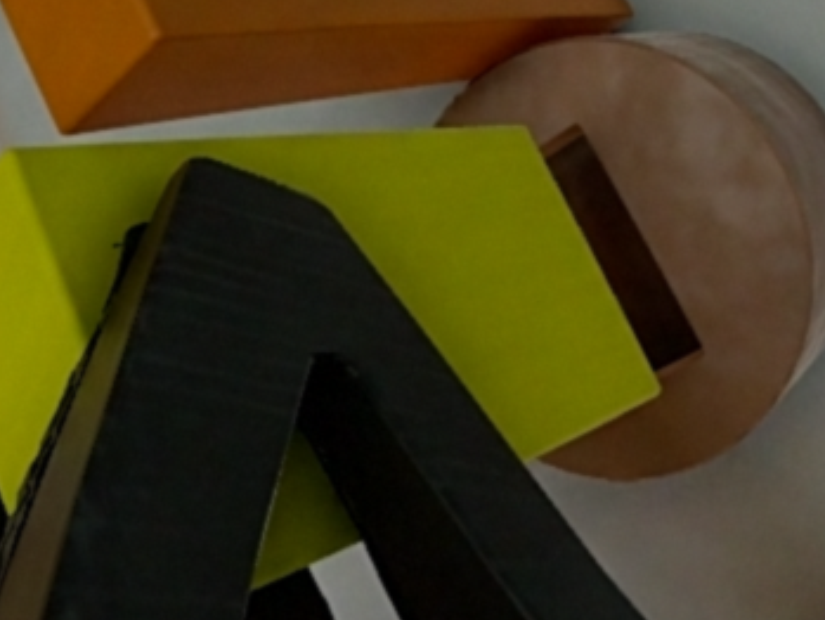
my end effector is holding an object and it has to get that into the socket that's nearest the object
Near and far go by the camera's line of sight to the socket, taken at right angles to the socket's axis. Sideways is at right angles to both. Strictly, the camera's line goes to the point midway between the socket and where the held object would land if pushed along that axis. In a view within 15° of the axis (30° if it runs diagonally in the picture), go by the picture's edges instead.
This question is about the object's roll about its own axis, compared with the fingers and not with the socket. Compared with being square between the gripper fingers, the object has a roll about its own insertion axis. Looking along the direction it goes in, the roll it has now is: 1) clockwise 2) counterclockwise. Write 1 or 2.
1
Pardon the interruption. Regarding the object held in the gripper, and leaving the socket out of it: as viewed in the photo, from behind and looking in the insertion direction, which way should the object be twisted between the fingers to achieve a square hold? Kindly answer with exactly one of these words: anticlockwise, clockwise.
anticlockwise
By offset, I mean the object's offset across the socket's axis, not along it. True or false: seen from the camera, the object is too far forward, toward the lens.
True
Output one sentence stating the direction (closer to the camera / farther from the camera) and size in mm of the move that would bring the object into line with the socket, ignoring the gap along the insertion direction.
Move it 4.7 mm farther from the camera.
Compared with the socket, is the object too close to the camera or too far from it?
Too close
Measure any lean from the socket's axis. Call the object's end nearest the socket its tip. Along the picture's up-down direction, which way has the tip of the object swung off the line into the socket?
Downward
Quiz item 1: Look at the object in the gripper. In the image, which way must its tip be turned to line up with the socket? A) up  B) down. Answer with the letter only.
A
